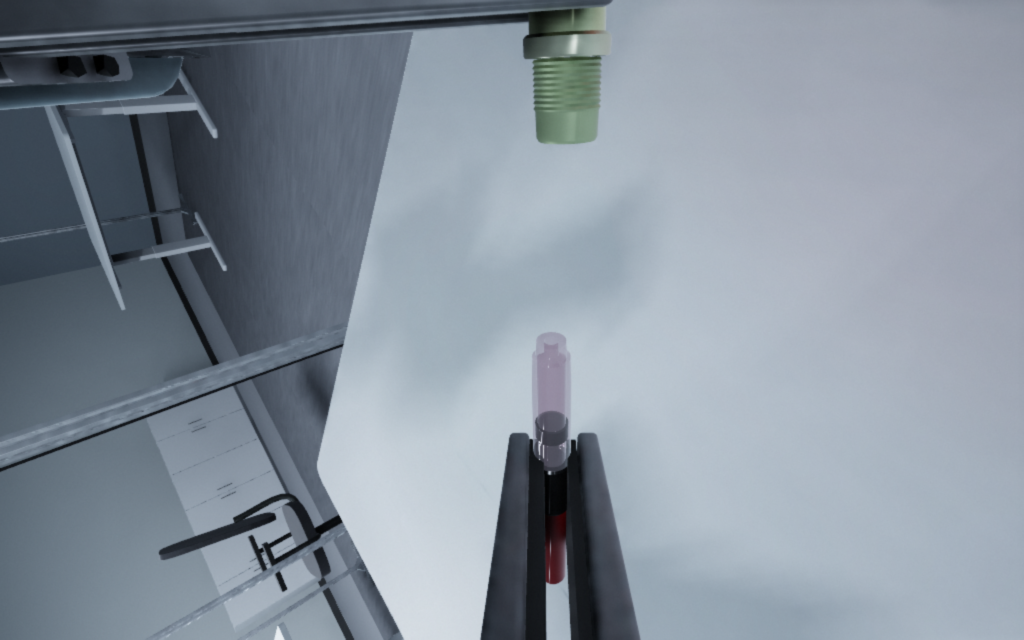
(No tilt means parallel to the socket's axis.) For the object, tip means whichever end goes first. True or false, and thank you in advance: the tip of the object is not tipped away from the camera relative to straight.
True
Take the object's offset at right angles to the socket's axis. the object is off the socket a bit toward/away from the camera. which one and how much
away, 7 mm
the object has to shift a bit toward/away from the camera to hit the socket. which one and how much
toward, 7 mm
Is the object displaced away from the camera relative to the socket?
Yes
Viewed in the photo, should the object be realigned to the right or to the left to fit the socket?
Right
